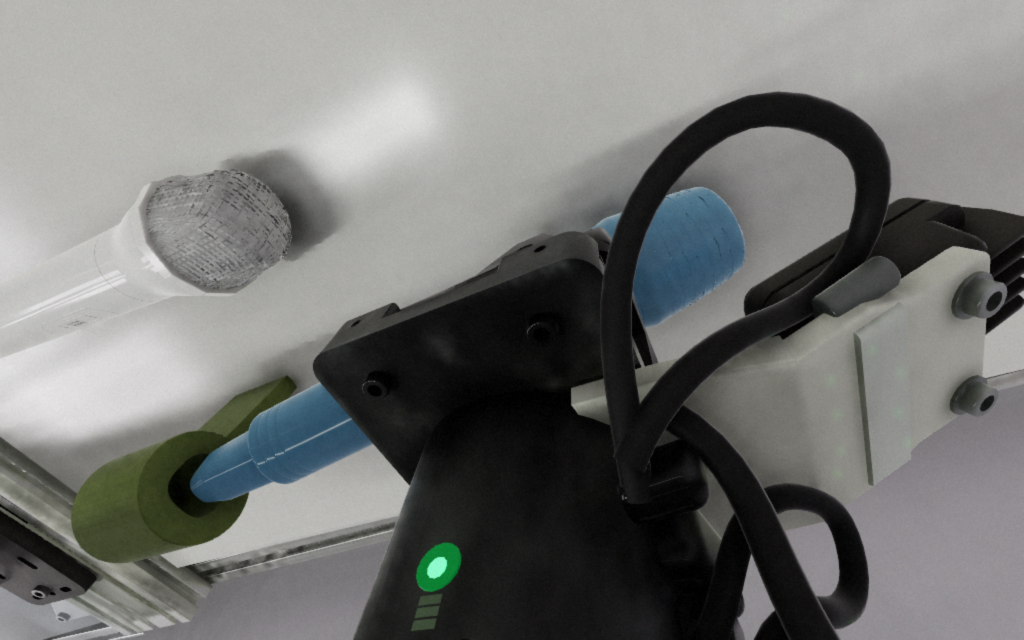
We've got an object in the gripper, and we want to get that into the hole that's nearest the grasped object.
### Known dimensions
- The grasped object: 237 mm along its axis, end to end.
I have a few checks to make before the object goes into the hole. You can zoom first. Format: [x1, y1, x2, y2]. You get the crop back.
[90, 360, 320, 590]
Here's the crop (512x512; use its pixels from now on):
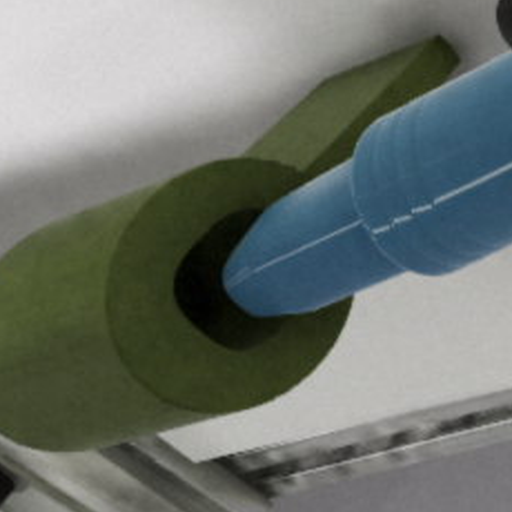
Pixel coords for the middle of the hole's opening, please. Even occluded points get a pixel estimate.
[247, 277]
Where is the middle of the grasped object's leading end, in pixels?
[260, 272]
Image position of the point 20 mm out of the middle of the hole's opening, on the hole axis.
[321, 253]
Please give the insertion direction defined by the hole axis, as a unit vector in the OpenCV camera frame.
[-0.90, 0.33, 0.29]
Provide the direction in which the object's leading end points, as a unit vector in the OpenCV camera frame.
[-0.89, 0.44, 0.08]
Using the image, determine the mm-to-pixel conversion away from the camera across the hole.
5.4
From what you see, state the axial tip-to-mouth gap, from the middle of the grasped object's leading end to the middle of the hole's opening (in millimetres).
3.5
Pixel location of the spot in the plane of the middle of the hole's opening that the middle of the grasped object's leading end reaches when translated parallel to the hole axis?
[247, 276]
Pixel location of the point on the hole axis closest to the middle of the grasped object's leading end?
[260, 273]
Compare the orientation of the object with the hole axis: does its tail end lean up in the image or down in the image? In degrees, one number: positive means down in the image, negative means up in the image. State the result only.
-7.7
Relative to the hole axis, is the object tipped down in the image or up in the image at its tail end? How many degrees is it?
7.7 deg up
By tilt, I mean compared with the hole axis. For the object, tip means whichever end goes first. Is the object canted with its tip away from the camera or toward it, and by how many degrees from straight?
Tip toward the camera, 11.1°
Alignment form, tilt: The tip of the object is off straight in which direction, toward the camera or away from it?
The tip is off straight by 11.1° toward the camera.
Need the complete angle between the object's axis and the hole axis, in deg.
13.5
